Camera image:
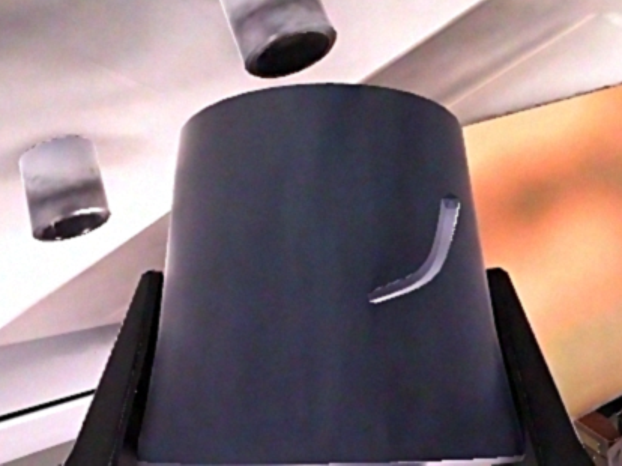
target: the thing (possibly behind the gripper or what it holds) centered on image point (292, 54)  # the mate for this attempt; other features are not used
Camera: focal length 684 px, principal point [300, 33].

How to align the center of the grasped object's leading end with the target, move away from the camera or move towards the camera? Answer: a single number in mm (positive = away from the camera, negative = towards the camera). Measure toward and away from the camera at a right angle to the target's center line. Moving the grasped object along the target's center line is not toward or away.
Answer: -11.2
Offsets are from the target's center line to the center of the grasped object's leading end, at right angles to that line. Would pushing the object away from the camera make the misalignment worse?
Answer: Yes
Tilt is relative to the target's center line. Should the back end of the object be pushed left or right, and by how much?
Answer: Right, 19°
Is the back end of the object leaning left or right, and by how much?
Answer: Left, 19°
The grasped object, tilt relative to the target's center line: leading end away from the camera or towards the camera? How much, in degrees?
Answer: 5 degrees away
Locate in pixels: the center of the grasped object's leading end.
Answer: [320, 143]
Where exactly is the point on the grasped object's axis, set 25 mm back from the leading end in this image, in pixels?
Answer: [324, 284]
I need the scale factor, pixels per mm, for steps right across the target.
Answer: 5.5
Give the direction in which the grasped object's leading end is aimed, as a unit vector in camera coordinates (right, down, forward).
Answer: [-0.02, -0.87, 0.50]
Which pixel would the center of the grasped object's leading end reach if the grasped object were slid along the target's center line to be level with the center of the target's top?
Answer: [294, 80]
